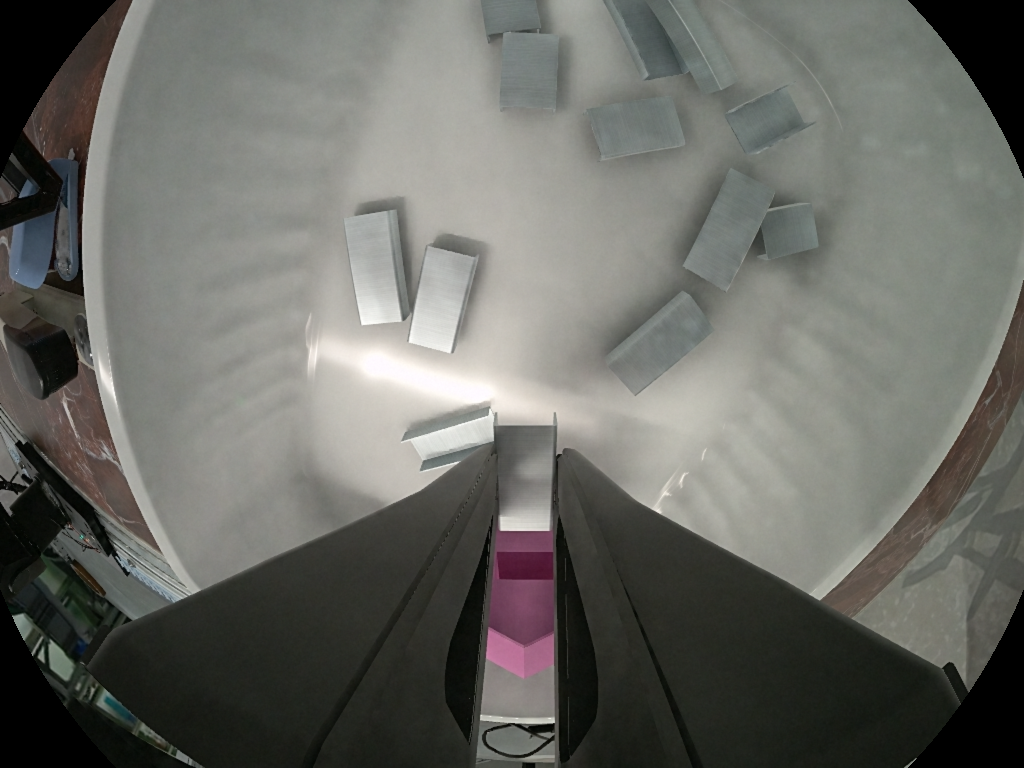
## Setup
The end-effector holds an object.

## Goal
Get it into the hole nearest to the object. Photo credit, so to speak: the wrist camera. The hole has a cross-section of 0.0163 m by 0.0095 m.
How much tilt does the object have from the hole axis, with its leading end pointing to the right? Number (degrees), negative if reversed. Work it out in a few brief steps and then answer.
Leading end at [525, 522]
20 mm back along its center line: [525, 455]
If it were straight, that would be at [524, 459]
The difference has a component of 0.8 px to the right
At about 4.66 px/mm, that's 0.8 / 4.66 = 0.2 mm
Its tail end leans asin(0.2 / 20) = 1° that way, so its leading end points to the left
Answer: -1
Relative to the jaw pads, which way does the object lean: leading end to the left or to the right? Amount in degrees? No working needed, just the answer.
0°
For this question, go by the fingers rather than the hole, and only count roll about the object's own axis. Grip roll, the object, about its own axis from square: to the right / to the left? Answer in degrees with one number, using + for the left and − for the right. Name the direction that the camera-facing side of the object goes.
-1
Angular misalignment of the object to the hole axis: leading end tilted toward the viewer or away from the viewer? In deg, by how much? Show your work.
If it were straight, the object would be seen about 42° from end-on
It's seen about 47° from end-on
Its tail end leans 47 - 42 = 5° away from the viewer, so its leading end points toward the viewer
Answer: 5° toward
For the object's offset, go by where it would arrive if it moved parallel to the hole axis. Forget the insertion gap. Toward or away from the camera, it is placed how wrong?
Too far away from the camera
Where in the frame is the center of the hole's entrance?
[525, 565]
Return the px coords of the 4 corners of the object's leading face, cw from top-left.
[499, 514], [551, 514], [552, 530], [498, 530]
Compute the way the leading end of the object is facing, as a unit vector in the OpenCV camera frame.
[0.02, 0.93, 0.38]
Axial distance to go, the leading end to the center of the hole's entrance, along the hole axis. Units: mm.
15.4 mm
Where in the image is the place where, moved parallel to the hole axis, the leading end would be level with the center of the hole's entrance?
[525, 559]
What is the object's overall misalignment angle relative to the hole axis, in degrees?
5
